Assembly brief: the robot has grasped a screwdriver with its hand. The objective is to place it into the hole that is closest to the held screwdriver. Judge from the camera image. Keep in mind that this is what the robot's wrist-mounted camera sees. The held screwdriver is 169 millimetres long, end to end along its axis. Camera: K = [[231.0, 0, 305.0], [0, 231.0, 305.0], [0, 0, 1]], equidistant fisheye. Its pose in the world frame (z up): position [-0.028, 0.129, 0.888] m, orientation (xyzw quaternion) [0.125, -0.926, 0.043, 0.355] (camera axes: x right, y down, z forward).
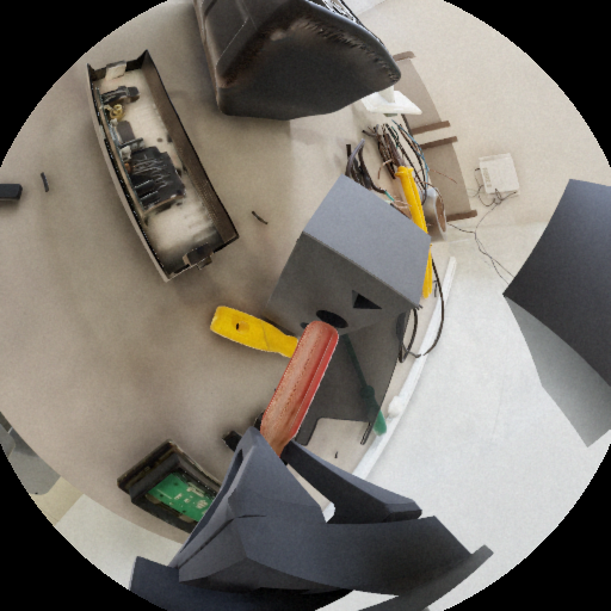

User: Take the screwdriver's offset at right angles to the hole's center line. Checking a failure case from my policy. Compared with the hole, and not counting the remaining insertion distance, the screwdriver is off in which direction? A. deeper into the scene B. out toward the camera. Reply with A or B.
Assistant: B

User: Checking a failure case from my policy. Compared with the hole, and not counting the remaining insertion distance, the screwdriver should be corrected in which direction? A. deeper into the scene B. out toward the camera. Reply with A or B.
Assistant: A

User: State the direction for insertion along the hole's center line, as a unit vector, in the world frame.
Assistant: [-0.32, -0.95, 0.00]

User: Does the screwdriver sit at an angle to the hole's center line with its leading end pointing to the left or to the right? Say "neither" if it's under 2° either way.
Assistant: neither

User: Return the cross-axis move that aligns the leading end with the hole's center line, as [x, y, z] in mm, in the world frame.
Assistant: [-4.4, 1.5, -2.4]

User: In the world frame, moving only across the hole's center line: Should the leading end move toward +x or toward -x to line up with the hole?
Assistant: -x
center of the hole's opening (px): (331, 319)
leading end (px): (326, 324)
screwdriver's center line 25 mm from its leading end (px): (306, 367)
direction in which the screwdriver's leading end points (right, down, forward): [0.41, -0.83, 0.37]
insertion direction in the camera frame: [0.42, -0.83, 0.37]
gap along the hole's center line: 6 mm
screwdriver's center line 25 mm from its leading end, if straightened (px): (306, 367)
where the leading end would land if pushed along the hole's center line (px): (330, 315)
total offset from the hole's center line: 5 mm
